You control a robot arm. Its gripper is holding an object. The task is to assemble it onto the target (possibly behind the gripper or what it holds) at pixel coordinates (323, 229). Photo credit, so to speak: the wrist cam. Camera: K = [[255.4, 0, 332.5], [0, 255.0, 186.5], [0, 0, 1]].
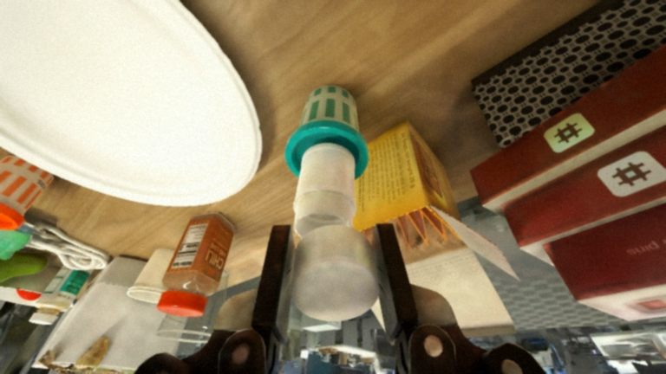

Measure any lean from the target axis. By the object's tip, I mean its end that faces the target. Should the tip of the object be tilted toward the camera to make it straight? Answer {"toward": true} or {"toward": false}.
{"toward": true}
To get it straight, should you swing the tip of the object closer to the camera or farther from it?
closer
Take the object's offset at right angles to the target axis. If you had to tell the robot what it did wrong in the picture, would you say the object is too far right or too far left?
I'd say it's too far right.
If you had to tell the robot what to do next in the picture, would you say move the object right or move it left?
I'd say move it left.
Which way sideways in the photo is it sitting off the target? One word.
right
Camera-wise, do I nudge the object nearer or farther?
farther
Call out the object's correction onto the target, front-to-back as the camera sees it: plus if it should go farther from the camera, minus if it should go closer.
+9.7 mm
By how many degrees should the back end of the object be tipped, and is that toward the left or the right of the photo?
3°, toward the left.
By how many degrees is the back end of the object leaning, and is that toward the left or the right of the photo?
3°, toward the right.
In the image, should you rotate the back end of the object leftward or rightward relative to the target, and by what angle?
Leftward, 3°
